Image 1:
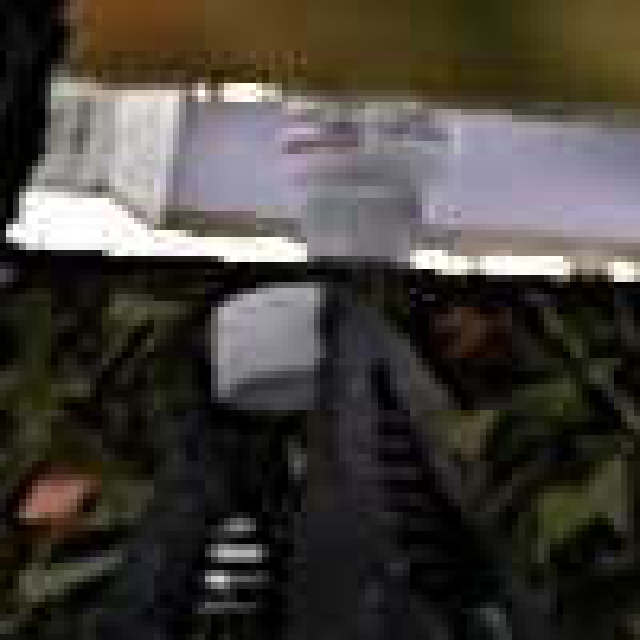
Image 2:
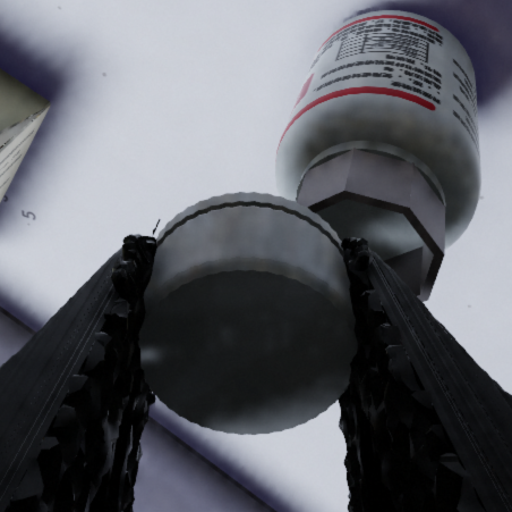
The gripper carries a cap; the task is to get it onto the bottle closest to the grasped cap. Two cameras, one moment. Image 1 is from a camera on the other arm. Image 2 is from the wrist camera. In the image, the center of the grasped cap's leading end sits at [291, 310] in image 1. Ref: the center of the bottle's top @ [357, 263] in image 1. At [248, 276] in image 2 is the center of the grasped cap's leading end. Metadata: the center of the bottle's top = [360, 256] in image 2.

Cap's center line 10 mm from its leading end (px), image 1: [291, 361]
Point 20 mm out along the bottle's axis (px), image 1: [345, 370]
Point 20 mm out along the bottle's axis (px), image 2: [342, 363]
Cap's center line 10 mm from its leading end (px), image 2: [247, 326]
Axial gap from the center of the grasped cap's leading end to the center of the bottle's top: 8.7 mm
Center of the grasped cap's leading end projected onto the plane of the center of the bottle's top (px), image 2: [262, 237]
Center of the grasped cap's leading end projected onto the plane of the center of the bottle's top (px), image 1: [296, 265]
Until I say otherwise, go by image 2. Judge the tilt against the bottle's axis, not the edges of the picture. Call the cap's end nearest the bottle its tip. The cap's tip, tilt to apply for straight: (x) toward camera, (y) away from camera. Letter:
x
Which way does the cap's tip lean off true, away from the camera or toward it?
Away
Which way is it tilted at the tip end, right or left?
left
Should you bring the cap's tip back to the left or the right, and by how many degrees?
The right, 13°
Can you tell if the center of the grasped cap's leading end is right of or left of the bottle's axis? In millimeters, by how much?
15.2 mm left
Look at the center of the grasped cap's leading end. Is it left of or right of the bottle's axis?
Left
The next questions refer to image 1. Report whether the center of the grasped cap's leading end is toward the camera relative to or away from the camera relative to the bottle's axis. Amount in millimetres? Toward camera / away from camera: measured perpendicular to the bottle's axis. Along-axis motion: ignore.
9.3 mm away
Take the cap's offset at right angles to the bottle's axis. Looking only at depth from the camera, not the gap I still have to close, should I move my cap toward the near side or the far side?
Toward the near side.
